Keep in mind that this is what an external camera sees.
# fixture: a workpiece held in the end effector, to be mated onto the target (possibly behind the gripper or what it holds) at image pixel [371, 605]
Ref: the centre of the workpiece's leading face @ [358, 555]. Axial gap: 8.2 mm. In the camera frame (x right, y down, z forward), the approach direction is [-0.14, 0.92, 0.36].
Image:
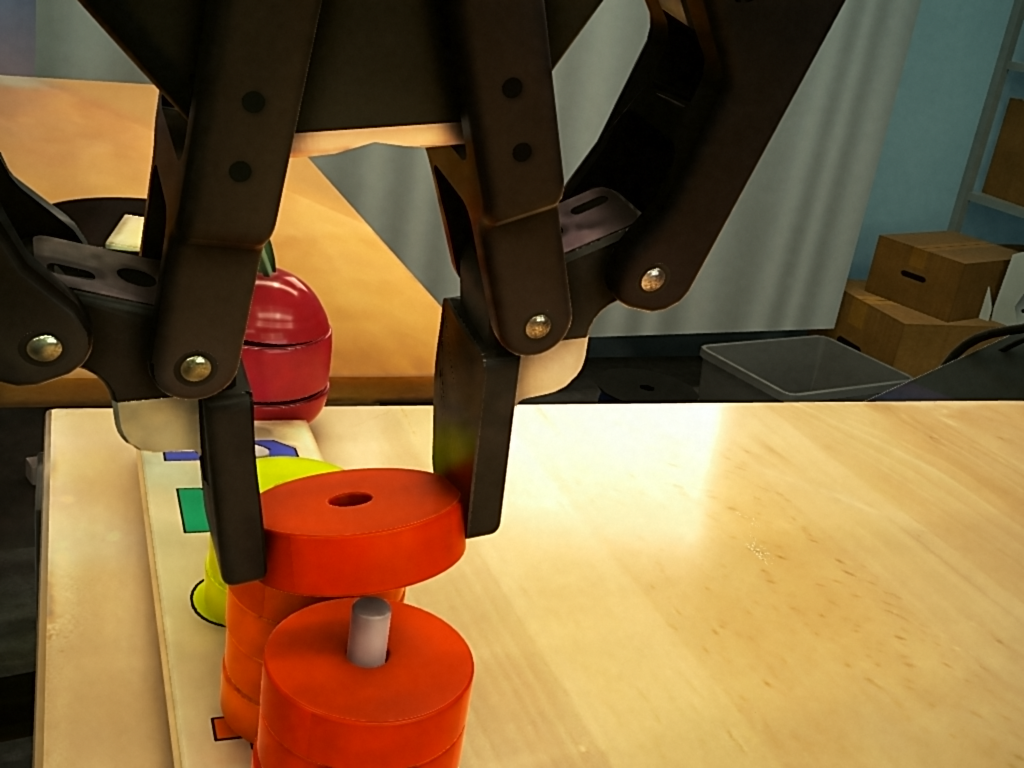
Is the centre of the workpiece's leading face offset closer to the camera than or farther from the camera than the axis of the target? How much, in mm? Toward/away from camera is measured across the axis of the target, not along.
2.5 mm farther

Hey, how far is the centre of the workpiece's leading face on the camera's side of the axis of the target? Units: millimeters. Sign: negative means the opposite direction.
-2.5

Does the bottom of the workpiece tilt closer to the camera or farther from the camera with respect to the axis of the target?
Closer

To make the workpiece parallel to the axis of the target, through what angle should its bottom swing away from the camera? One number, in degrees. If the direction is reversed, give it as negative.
10.1

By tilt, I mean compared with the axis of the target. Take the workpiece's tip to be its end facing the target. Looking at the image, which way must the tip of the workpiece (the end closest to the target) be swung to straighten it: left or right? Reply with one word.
left

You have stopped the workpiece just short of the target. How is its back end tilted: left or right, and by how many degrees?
Left, 10.4°
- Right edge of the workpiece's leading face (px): [466, 546]
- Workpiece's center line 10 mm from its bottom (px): [354, 499]
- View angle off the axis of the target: 56.7 degrees
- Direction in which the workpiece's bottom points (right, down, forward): [0.05, 0.98, 0.21]
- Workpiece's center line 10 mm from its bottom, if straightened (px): [364, 503]
